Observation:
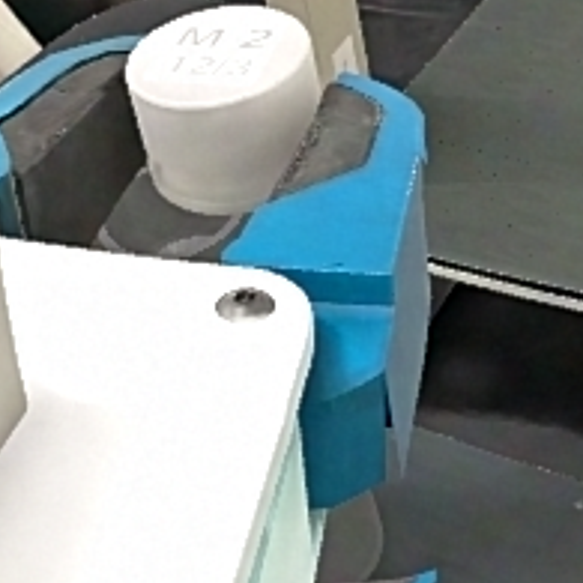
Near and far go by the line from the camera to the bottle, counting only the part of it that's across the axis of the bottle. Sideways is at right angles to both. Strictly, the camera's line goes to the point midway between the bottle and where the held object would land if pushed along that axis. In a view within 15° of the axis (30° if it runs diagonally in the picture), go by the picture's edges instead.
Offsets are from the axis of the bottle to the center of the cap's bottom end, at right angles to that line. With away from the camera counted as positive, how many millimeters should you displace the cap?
-5.8 mm
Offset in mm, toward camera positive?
-5.8 mm
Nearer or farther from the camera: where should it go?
nearer
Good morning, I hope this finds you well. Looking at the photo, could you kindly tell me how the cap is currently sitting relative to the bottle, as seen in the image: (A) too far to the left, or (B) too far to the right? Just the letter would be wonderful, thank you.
B
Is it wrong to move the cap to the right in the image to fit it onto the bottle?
Yes
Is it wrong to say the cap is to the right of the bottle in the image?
No
